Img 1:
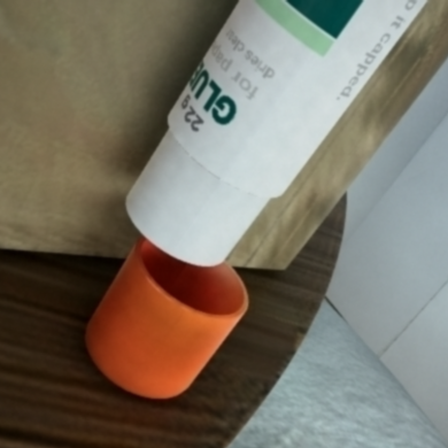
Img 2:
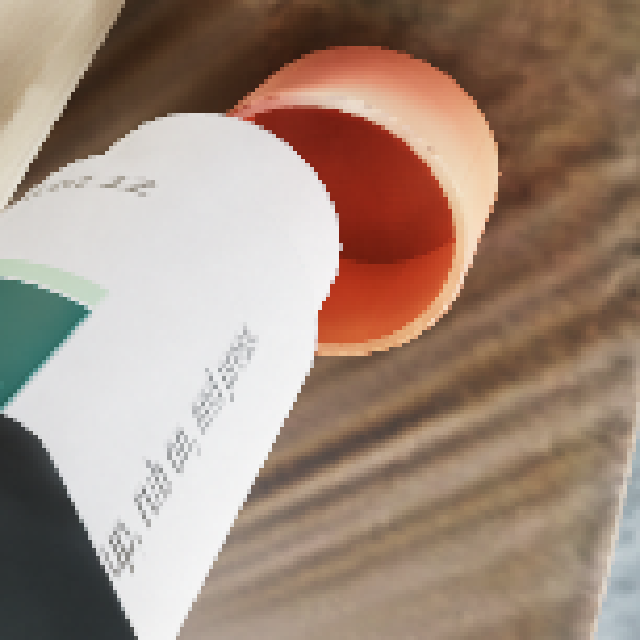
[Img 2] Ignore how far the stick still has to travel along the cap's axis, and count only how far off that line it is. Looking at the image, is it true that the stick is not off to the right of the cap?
Yes

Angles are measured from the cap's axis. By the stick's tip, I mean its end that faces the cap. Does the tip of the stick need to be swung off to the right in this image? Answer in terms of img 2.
Yes.
